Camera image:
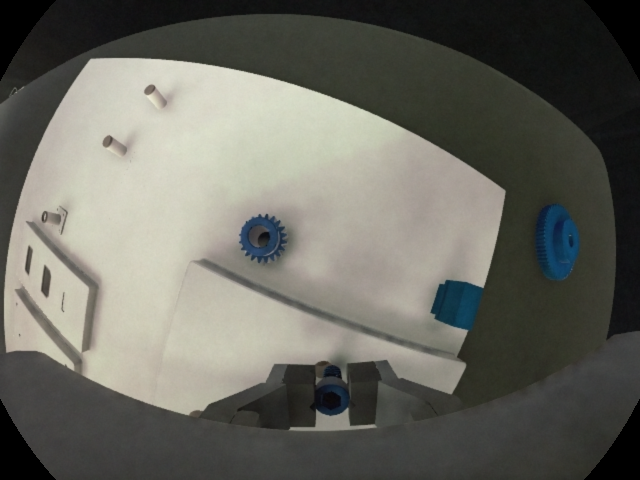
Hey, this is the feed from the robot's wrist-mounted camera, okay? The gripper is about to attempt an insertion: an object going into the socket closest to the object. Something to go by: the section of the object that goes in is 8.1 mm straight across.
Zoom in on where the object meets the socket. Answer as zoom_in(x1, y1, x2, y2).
zoom_in(280, 340, 380, 440)
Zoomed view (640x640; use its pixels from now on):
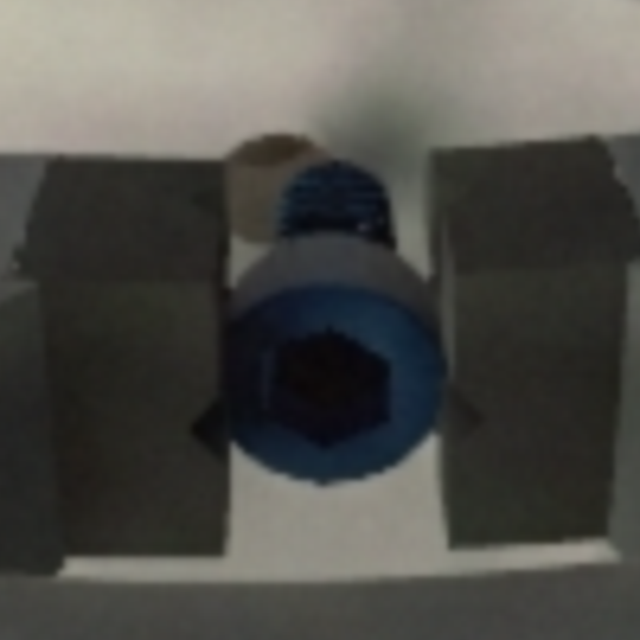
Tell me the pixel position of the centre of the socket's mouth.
(277,191)
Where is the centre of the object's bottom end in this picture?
(335,210)
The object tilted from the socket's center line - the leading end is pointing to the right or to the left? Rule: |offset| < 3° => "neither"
Right
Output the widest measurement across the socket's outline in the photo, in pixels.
129 px
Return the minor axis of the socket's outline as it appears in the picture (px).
109 px
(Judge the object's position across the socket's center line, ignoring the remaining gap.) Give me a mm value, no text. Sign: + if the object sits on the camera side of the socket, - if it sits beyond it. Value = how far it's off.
-0.8
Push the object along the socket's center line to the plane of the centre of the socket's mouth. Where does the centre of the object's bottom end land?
(329,190)
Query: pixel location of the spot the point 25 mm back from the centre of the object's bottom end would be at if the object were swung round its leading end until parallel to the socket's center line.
(387,399)
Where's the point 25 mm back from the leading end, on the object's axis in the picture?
(330,363)
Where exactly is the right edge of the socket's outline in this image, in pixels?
(340,177)
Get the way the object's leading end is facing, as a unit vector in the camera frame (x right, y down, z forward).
[0.06, 0.18, 0.98]
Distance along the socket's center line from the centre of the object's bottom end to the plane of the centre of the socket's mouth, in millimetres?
3.4 mm
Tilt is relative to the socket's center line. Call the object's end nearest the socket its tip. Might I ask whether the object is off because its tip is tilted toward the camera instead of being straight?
No
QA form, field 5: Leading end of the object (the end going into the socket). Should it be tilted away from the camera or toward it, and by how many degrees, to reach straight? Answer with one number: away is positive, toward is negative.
-7°
